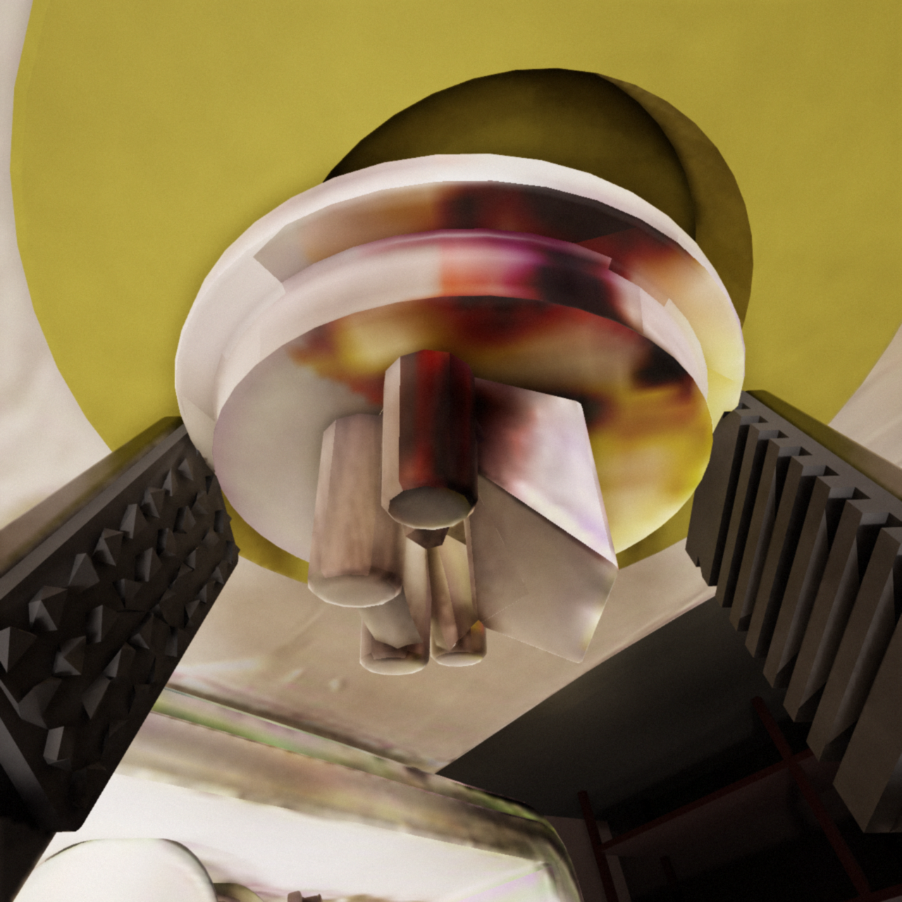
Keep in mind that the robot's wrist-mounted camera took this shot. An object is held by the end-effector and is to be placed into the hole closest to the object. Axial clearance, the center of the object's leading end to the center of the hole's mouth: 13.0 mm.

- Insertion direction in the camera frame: [-0.13, -0.64, 0.76]

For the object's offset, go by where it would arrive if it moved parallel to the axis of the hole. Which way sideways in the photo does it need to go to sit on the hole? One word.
right

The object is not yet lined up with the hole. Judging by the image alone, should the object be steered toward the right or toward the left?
Toward the right
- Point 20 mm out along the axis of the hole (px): (554, 437)
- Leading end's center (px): (459, 417)

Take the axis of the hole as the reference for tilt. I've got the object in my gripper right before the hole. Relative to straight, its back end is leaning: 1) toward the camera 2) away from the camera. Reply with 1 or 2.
2

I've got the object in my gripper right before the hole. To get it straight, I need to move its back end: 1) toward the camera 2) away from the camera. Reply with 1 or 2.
1
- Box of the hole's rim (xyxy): [271, 69, 753, 518]
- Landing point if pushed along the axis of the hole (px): (446, 366)
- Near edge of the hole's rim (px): (439, 90)
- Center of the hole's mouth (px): (517, 355)
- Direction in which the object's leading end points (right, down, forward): [-0.02, -0.79, 0.61]
